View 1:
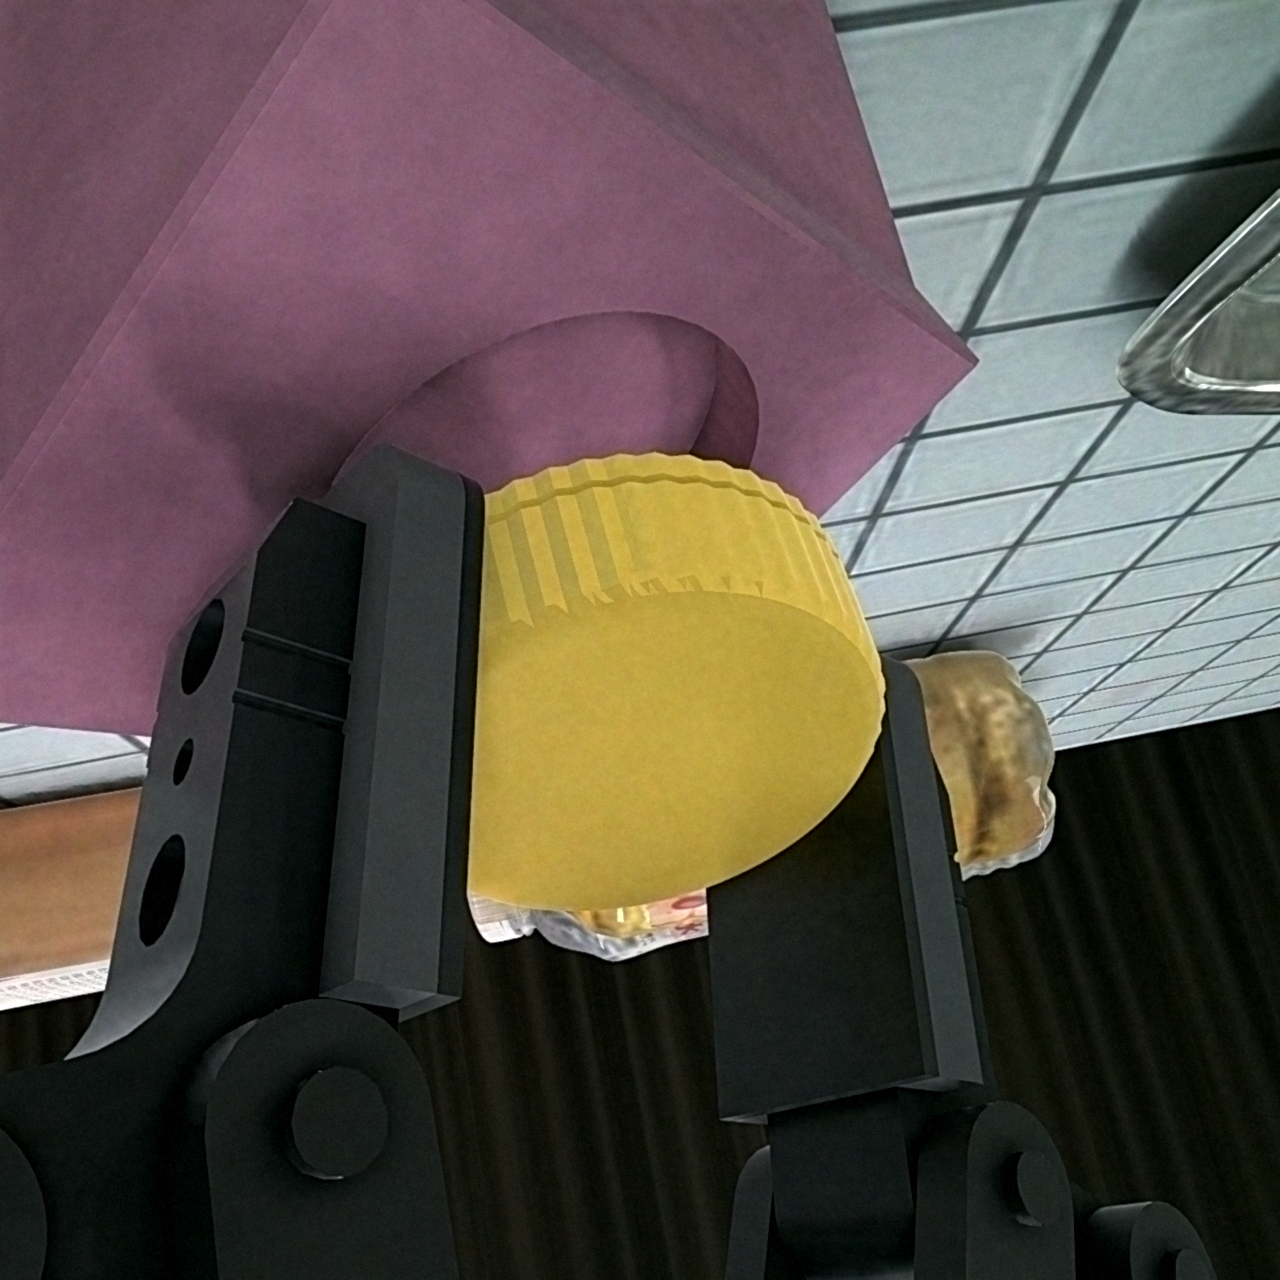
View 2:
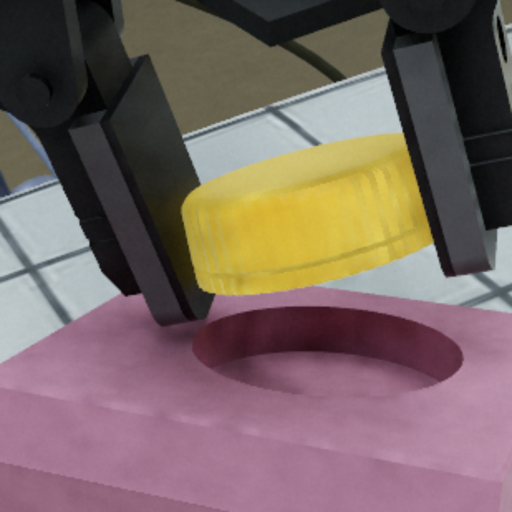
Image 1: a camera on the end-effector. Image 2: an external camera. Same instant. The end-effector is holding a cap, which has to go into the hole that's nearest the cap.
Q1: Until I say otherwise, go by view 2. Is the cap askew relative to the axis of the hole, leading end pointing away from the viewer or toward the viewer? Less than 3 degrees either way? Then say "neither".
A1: neither
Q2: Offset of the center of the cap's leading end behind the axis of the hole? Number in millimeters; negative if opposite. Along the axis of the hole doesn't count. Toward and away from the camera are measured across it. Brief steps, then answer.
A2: View 2: leading end at (323, 252), hole at (325, 347)
View 1: leading end at (609, 645), hole at (547, 508)
Let g be the gap along the axis, d the offset away from view 2's camera, and s the offset to the right in view 2
s ≈ -1.1 mm
In view 2 it looks 14.5 mm out along the axis: 0.94 g + 0.33 d = 14.5
In view 1 it looks 12.2 mm out along the axis: 0.8 g - 0.43 d + 0.42 s = 12.2
Solving: g = 15.6 mm, d = -0.5 mm
Final answer: -0.5
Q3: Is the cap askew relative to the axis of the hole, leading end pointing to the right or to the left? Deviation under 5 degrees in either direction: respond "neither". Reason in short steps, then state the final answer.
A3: Leading end at (323, 252)
10 mm back along its center line: (307, 189)
If it were straight, that would be at (326, 188)
The difference has a component of 18.9 px to the left
At about 6.65 px/mm, that's 18.9 / 6.65 = 2.8 mm
Its rear end leans asin(2.8 / 10) = 16° that way, so its leading end points to the right
Final answer: Right
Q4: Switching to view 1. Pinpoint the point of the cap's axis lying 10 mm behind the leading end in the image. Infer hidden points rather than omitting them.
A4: (634, 738)
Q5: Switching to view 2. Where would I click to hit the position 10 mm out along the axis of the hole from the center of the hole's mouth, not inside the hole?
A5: (329, 286)
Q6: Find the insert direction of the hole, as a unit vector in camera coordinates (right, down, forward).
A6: [-0.01, 0.95, 0.32]
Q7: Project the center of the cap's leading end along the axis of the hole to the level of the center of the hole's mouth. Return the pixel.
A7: (318, 347)
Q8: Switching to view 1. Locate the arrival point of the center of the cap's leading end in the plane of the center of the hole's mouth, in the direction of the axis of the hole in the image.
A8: (534, 512)
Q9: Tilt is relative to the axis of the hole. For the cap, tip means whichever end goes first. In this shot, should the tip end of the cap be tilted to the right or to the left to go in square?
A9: It should be tilted to the left.
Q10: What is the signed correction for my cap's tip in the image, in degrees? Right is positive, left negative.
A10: -10°
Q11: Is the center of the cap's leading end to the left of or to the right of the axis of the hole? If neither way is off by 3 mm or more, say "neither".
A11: neither
